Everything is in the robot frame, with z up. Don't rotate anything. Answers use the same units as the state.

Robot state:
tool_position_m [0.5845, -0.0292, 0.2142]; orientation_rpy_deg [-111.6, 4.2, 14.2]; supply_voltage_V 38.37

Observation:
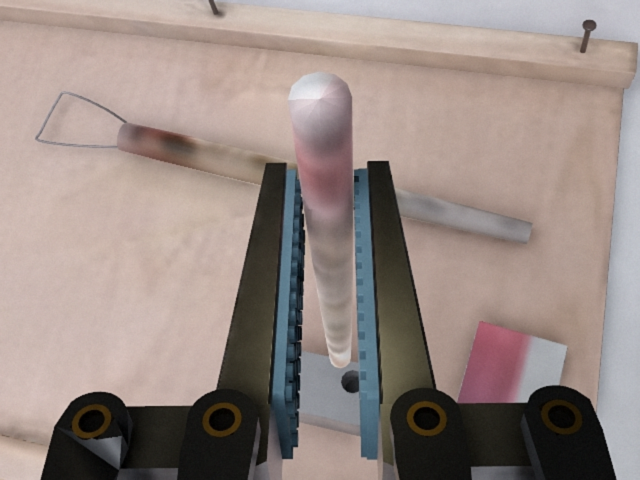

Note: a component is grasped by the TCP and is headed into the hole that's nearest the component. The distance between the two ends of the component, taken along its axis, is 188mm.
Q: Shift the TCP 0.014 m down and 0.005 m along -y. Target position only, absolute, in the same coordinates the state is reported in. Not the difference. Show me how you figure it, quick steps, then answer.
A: Now at [0.5845, -0.0292, 0.2142]
Move by [0.0000, -0.0050, -0.0140]
x: 0.5845 + 0.0000 = 0.5845
y: -0.0292 - 0.0050 = -0.0342
z: 0.2142 - 0.0140 = 0.2002
=> [0.5845, -0.0342, 0.2002]
